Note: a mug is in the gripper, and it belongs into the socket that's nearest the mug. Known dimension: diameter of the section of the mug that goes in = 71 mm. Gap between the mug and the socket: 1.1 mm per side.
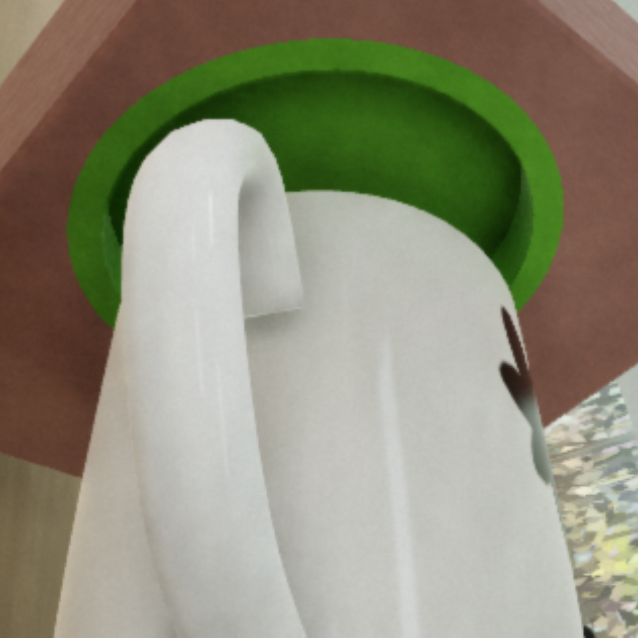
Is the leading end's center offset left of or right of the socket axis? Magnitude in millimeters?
2.3 mm left
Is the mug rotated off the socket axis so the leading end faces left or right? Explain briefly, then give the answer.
Leading end at (321, 342)
50 mm back along its center line: (323, 598)
If it were straight, that would be at (344, 607)
The difference has a component of 19.4 px left
At about 7.03 px/mm, that's 19.4 / 7.03 = 2.8 mm
Its back end leans asin(2.8 / 50) = 3° that way, so its leading end points right
Answer: Right
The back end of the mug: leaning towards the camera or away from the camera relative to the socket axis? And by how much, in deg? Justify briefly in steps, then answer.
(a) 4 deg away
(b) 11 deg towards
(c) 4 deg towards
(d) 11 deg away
Leading end at (321, 342)
50 mm back along its center line: (323, 598)
If it were straight, that would be at (344, 607)
The difference has a component of 10.6 px towards the camera
At about 3.24 px/mm, that's 10.6 / 3.24 = 3.3 mm
Its back end leans asin(3.3 / 50) = 4° that way, so its leading end points away from the camera
Answer: c
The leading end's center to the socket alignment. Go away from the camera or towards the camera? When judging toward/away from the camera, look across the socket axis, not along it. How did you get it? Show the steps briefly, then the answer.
Leading end at (321, 342), socket at (325, 247)
Gap along the axis ≈ 5.8 mm
Pushed straight in, it lands at (318, 318)
Its miss has a component of 69.7 px away from the camera
Scale that way ≈ 3.85 px/mm
Offset = 69.7 / 3.85 = 18.1 mm
Answer: Towards
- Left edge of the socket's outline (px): (106, 268)
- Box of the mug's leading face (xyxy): [118, 187, 514, 462]
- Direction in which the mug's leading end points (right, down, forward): [-0.09, -0.64, 0.76]
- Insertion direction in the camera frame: [-0.15, -0.69, 0.71]
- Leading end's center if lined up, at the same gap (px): (327, 271)
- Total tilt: 5 deg
